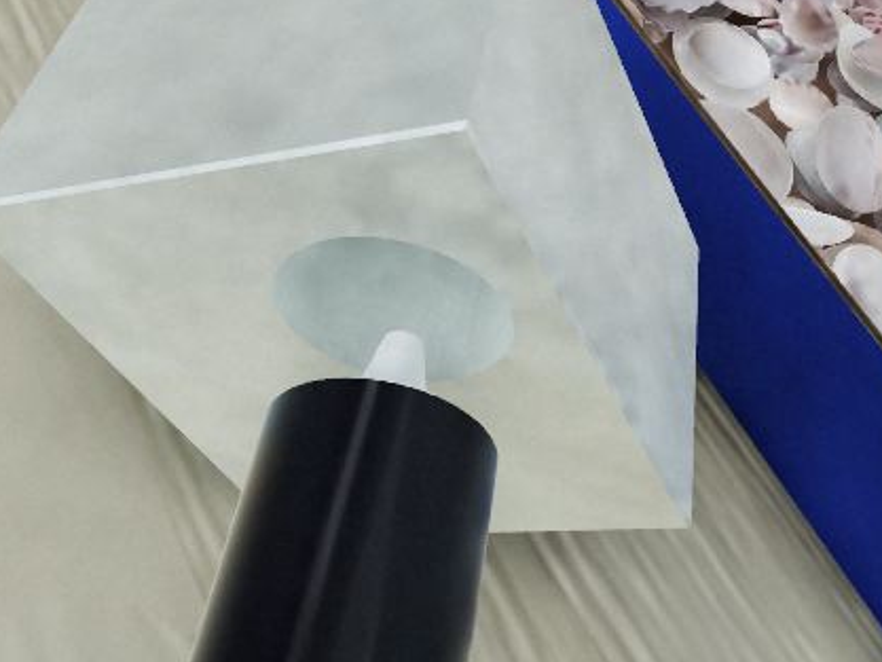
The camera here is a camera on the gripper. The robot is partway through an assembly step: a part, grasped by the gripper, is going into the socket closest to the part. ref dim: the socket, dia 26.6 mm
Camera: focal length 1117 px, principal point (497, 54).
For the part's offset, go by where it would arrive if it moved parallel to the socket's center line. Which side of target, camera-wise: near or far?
Far.

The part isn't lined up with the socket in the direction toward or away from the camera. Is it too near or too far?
Too far

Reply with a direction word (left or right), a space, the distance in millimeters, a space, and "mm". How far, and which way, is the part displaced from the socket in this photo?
right 2 mm
